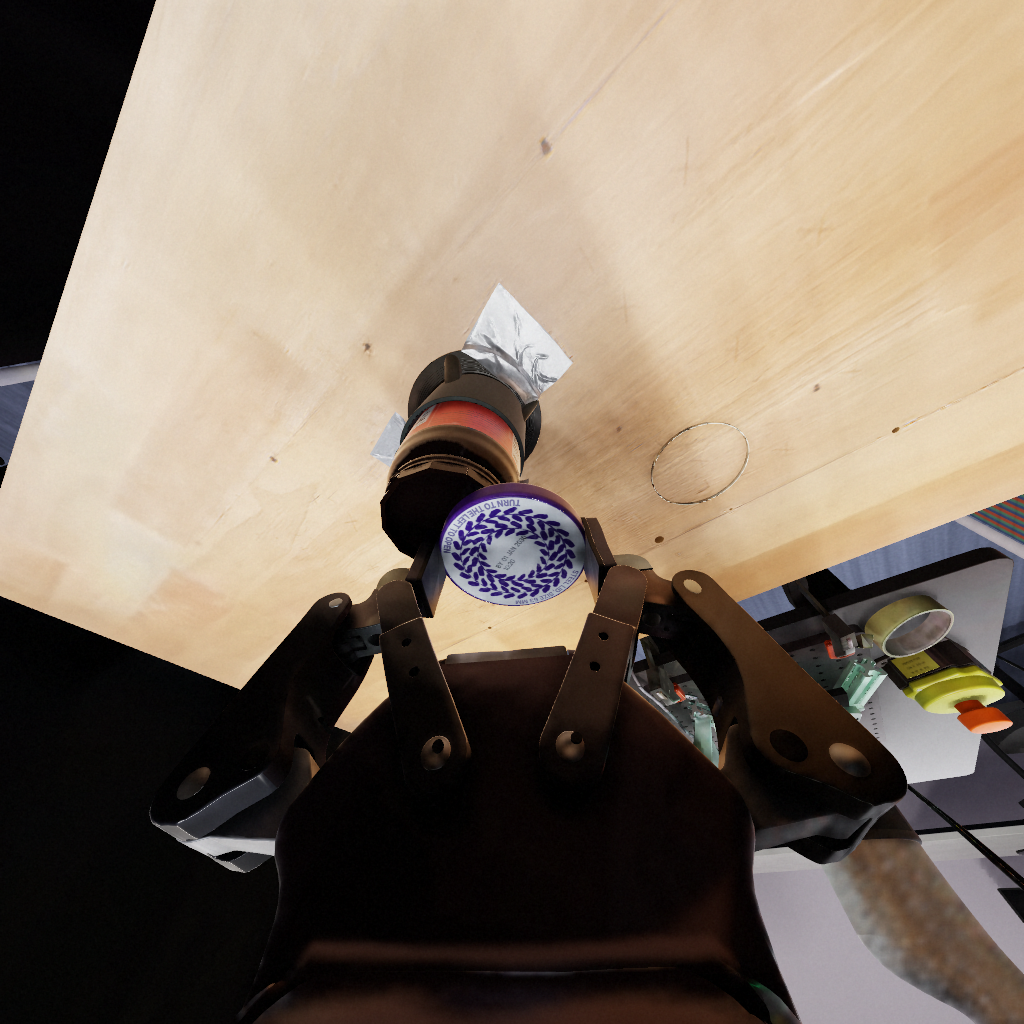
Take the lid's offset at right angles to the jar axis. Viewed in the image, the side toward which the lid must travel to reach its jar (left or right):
Left
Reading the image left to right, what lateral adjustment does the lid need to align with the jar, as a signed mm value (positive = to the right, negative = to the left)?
-33.0 mm
